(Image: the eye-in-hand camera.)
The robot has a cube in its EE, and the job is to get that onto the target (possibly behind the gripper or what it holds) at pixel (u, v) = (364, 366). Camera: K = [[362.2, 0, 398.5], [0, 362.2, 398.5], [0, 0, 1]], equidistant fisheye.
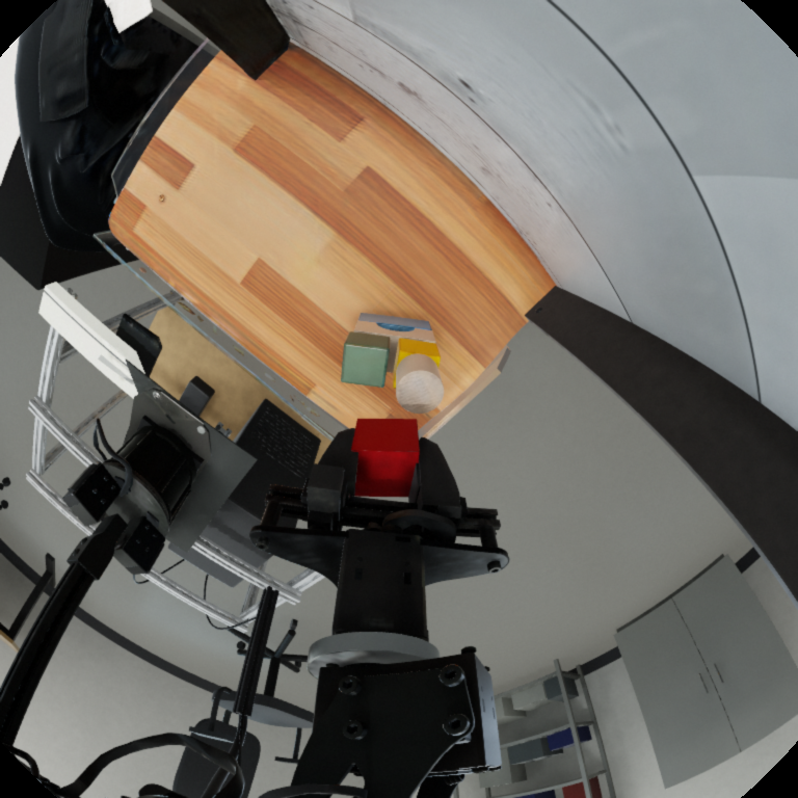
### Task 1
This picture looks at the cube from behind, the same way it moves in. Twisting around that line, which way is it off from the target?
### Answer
Counterclockwise.

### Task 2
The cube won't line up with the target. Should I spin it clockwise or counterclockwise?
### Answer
Spin it 8° clockwise.

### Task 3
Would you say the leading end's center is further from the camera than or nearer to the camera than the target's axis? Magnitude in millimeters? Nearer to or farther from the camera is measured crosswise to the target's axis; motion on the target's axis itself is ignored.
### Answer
16.0 mm further

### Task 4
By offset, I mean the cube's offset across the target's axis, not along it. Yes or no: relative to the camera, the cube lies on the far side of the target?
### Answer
Yes

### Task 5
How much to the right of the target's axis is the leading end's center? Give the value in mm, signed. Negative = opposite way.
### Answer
18.2

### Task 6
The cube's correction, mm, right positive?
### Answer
-18.2 mm

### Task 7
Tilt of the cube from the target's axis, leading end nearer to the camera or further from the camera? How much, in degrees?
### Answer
0°

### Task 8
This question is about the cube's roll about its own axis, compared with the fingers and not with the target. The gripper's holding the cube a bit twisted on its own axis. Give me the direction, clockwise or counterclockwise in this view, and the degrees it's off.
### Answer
Counterclockwise, 8°

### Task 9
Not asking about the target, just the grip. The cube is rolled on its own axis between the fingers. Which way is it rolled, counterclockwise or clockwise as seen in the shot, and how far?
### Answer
Counterclockwise, 8°

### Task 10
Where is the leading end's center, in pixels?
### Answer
[387, 441]

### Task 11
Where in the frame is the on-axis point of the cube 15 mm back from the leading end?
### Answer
[386, 458]

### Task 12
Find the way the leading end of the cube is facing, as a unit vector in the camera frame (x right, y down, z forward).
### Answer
[0.00, -0.46, 0.89]

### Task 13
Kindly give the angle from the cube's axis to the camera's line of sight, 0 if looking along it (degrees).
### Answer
34

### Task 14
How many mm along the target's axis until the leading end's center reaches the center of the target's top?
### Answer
61.7 mm

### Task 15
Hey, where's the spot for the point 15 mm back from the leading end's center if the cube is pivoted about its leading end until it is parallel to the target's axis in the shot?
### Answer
[386, 457]

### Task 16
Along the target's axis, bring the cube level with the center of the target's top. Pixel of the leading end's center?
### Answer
[388, 391]
